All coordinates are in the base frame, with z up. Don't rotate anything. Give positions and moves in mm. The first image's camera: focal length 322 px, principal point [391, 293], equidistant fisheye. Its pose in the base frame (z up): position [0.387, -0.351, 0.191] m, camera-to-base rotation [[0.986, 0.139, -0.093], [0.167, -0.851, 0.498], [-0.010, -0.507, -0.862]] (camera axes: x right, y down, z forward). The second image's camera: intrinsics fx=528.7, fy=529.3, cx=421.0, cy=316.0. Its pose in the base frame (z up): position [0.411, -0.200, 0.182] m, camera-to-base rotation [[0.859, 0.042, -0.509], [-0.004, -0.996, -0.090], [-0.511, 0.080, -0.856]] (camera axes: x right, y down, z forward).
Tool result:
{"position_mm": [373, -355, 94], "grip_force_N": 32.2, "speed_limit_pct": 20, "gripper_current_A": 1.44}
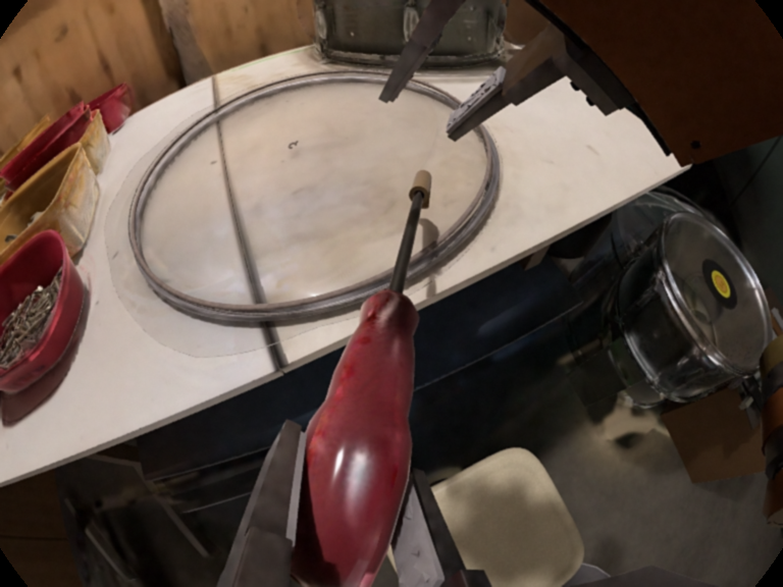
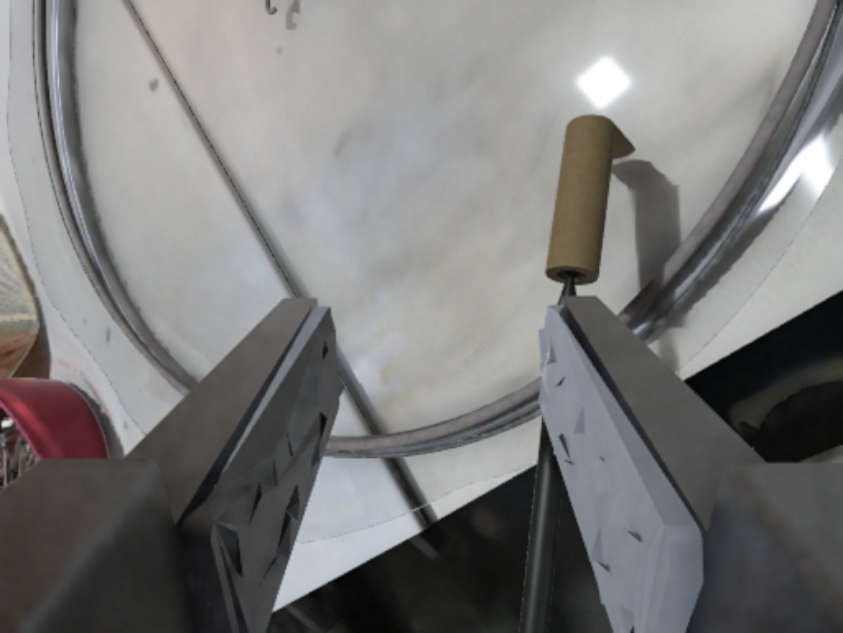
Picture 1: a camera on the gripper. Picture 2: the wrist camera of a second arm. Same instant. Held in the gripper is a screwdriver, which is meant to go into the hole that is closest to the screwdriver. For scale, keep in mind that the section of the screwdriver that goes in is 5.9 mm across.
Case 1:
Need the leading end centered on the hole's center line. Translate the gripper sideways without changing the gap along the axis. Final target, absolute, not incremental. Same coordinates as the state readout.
[373, -356, 92]
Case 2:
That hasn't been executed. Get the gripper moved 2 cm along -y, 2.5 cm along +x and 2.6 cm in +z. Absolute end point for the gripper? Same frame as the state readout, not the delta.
[398, -375, 120]
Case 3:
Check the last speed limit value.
20%
